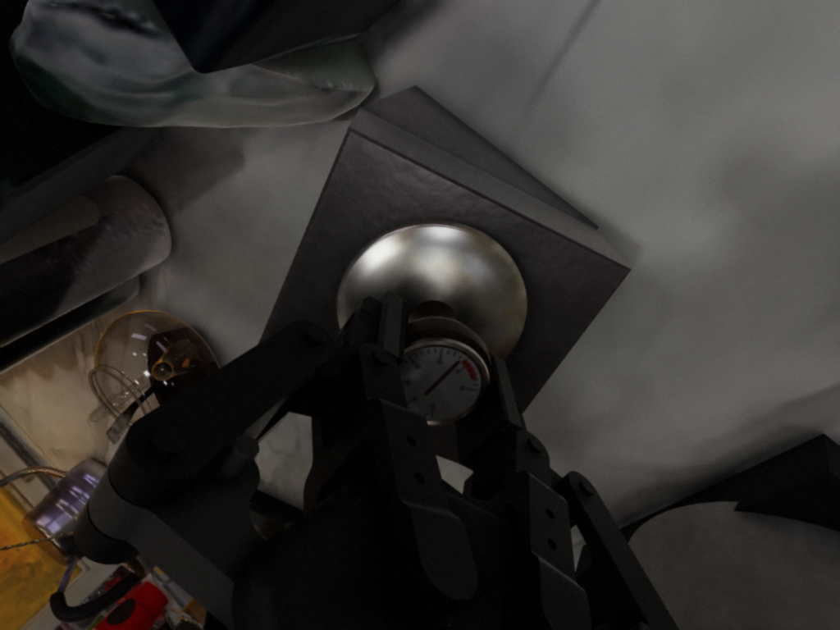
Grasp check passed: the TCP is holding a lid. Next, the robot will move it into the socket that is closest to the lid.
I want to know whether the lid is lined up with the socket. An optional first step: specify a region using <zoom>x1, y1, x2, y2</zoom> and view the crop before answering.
<zoom>240, 130, 610, 500</zoom>
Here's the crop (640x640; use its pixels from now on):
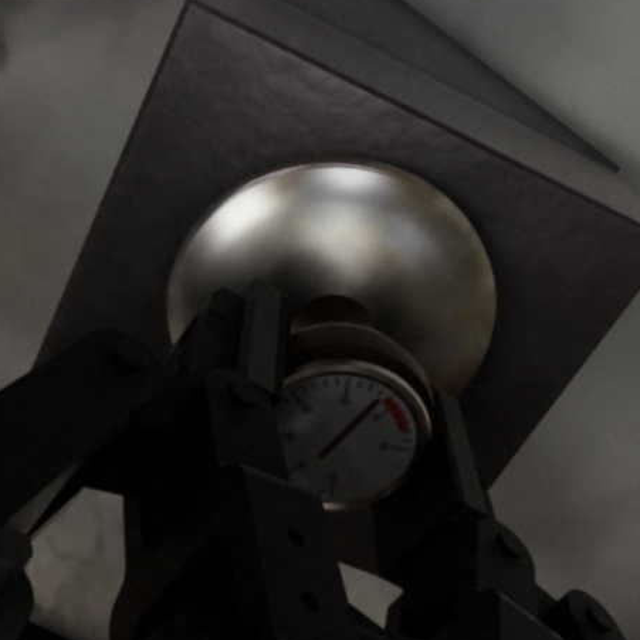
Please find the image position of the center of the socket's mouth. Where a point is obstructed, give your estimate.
(330, 324)
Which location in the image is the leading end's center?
(331, 311)
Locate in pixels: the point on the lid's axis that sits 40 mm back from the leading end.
(336, 416)
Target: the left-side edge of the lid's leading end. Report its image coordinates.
(169, 321)
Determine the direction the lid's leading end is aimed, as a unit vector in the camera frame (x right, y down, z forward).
[0.00, -0.49, 0.87]
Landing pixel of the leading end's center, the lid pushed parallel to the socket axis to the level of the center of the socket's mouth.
(330, 305)
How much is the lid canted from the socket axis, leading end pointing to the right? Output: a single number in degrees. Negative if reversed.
0
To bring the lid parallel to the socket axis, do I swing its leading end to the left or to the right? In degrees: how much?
0°
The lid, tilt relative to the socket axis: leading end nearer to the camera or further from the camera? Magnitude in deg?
0°
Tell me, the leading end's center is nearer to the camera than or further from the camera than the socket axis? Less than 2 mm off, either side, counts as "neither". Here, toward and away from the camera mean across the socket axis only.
Nearer
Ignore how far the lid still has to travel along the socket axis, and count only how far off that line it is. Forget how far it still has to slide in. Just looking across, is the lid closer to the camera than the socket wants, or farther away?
closer
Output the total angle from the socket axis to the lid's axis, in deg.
1°
